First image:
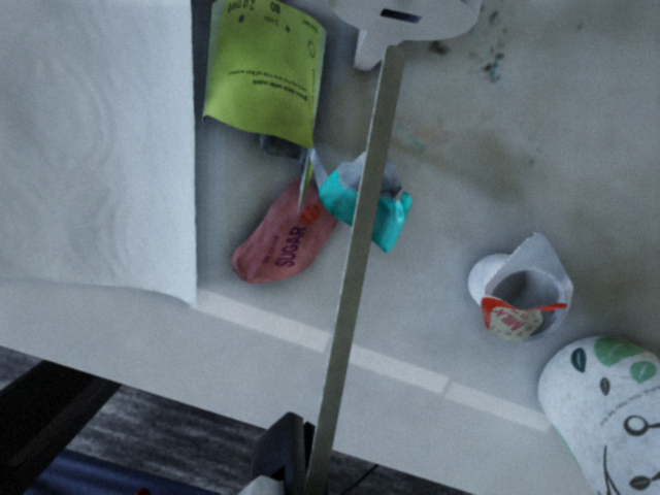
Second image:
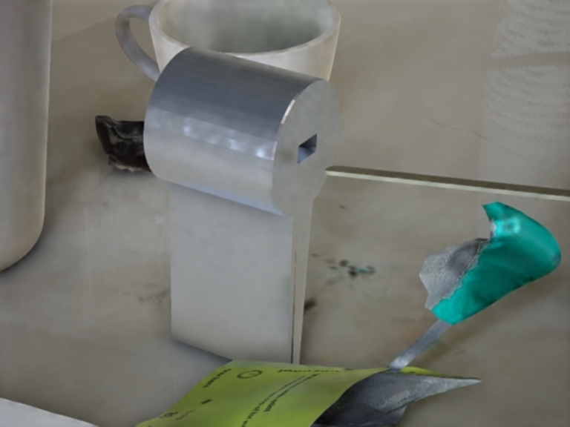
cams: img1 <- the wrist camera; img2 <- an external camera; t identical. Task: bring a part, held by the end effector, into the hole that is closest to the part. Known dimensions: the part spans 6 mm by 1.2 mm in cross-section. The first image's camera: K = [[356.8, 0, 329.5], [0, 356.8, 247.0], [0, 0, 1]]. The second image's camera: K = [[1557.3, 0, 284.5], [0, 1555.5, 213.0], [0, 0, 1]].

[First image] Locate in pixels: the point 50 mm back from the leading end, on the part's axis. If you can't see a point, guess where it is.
(362, 230)
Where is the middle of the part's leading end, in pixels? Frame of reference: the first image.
(396, 46)
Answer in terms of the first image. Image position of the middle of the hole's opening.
(400, 16)
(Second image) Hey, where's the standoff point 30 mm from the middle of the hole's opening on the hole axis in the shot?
(412, 178)
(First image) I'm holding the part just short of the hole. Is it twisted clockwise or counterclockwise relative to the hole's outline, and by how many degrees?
Clockwise, 7.8 degrees.
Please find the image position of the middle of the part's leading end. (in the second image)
(327, 169)
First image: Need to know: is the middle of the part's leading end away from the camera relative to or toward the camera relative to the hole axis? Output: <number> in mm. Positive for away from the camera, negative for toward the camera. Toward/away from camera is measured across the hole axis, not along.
5.1
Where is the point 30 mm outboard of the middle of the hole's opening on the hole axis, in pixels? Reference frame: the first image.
(376, 139)
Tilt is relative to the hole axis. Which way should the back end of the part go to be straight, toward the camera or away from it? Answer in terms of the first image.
Away from the camera, by 10.4°.
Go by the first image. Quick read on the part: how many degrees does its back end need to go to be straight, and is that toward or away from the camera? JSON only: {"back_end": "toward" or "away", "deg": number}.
{"back_end": "away", "deg": 10.4}
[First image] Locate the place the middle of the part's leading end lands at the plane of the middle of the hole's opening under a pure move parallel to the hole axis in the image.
(400, 23)
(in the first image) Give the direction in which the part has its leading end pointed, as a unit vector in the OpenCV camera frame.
[0.17, -0.98, -0.09]
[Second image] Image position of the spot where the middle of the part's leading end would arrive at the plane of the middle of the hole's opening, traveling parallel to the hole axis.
(308, 164)
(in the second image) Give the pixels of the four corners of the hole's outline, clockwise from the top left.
(298, 146), (317, 132), (316, 151), (297, 164)
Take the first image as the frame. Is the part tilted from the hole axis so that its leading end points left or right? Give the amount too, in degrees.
Left, 0.6 degrees
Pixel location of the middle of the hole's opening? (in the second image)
(307, 148)
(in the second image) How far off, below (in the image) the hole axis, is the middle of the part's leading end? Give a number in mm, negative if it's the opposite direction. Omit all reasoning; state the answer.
3.8
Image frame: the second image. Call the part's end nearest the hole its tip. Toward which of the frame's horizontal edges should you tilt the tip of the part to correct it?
Toward the top edge
